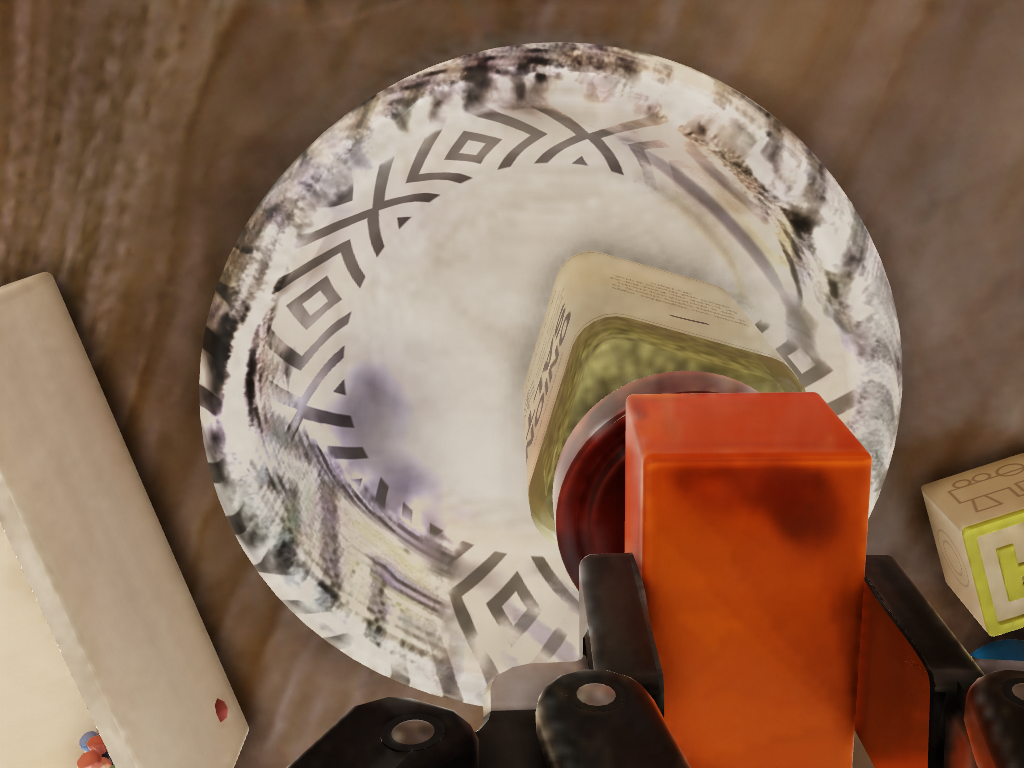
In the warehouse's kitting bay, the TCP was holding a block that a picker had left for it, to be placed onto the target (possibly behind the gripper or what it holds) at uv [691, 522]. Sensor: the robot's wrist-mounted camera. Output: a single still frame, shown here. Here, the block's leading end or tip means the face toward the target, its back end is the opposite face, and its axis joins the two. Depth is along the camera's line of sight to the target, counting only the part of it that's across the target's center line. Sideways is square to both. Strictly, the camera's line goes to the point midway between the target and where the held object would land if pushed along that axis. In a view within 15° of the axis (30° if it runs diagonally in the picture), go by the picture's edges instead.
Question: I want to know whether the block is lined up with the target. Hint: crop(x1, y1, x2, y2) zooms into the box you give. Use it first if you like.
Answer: crop(394, 138, 1024, 768)
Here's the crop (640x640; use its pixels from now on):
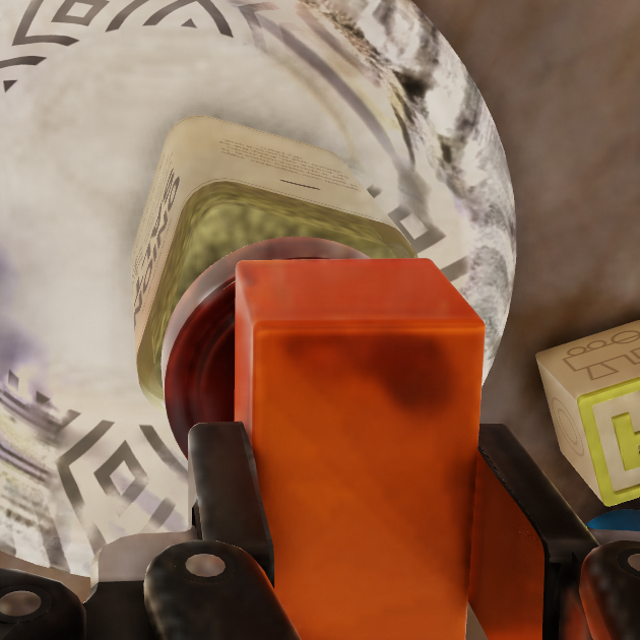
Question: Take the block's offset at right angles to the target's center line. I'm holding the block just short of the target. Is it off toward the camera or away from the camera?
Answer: It's off away from the camera.
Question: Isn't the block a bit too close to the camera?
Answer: No
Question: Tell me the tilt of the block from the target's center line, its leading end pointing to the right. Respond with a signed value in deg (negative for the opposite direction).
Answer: 0.3
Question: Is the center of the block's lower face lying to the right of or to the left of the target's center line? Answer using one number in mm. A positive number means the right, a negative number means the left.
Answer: 0.6
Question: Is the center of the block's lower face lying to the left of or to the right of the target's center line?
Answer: Right
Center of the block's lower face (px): (327, 446)
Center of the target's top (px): (302, 390)
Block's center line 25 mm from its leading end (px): (356, 526)
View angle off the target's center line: 23.6°
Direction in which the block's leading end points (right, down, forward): [0.01, -0.27, 0.96]
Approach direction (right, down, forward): [0.00, -0.27, 0.96]
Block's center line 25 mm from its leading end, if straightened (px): (358, 527)
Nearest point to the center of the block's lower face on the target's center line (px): (311, 414)
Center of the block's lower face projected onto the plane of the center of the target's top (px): (318, 421)
